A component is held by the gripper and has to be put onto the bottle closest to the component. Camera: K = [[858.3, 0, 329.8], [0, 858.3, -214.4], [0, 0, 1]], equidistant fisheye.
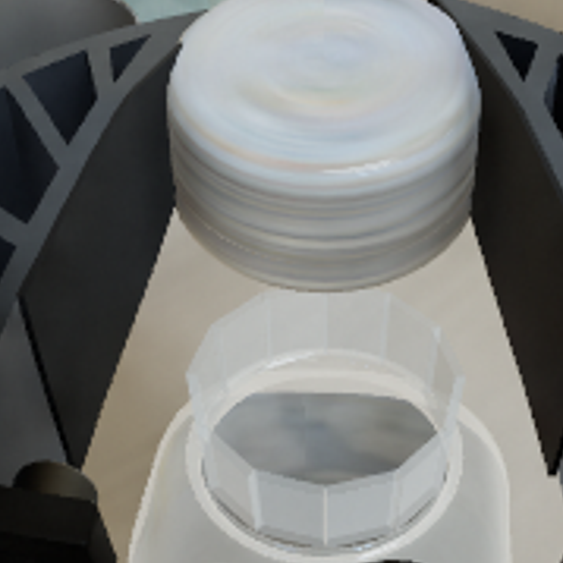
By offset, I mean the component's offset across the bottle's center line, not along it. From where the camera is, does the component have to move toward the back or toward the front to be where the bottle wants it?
front
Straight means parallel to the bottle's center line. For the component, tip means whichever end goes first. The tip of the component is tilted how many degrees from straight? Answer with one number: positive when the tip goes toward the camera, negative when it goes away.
-4.6°
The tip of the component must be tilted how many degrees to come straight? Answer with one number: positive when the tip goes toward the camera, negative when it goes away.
+4.6°
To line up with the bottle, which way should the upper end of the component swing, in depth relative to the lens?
Away from the lens
